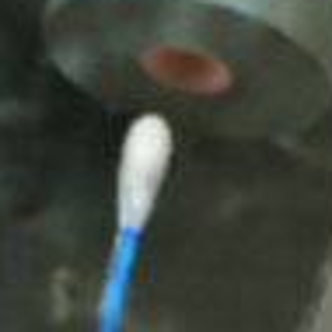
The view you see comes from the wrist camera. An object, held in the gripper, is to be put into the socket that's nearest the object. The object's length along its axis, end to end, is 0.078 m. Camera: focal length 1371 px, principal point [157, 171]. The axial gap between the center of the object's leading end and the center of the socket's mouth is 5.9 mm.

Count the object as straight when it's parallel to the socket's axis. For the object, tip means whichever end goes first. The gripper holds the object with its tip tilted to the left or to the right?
The tip is tilted to the left.
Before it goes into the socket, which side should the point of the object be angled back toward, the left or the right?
It should be angled back toward the right.
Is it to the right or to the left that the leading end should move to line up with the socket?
right
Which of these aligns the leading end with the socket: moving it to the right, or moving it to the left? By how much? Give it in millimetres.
right, 2.4 mm
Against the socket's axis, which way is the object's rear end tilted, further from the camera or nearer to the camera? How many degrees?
nearer, 9°
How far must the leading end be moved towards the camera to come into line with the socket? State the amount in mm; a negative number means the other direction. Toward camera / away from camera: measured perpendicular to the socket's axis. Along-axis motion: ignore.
4.4
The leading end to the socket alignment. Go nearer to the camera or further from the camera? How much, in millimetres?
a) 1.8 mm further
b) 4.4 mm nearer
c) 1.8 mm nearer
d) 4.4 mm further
b
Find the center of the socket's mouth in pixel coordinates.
[186, 69]
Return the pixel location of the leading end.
[153, 119]
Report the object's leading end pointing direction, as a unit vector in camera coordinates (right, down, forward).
[0.18, -0.84, 0.50]
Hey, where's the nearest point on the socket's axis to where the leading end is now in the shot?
[175, 111]
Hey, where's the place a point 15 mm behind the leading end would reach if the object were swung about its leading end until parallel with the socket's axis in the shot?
[125, 226]
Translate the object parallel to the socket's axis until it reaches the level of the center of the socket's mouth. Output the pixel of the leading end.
[164, 79]
